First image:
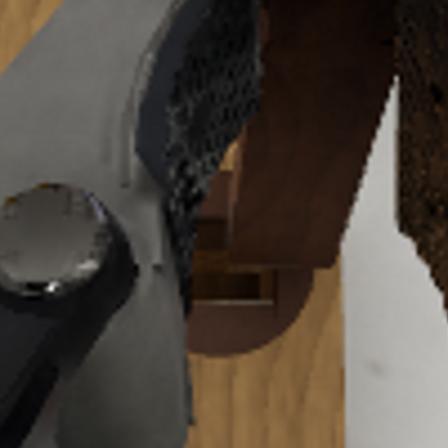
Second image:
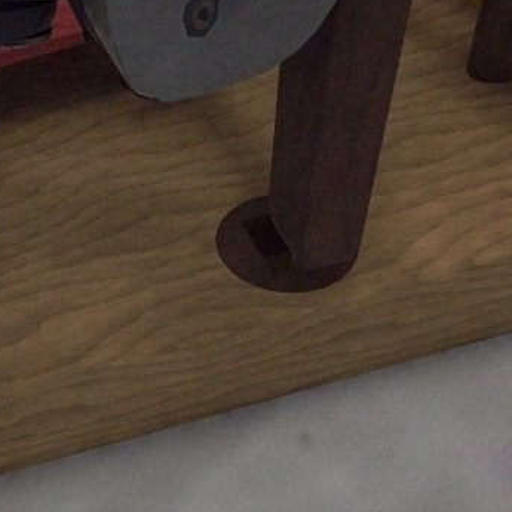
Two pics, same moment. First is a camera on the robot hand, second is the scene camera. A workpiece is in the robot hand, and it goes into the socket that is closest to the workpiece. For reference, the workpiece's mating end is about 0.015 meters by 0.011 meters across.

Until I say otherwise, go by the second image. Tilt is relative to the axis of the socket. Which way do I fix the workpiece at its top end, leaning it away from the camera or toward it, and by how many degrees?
Toward the camera, 2°
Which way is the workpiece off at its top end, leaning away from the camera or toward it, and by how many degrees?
Away from the camera, 2°
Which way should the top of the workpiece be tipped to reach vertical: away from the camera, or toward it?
toward
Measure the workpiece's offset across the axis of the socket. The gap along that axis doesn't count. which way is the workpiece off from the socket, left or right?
right
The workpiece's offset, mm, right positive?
5 mm
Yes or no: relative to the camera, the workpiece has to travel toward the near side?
No
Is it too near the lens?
Yes
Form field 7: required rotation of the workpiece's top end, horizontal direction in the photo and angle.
Left, 3°
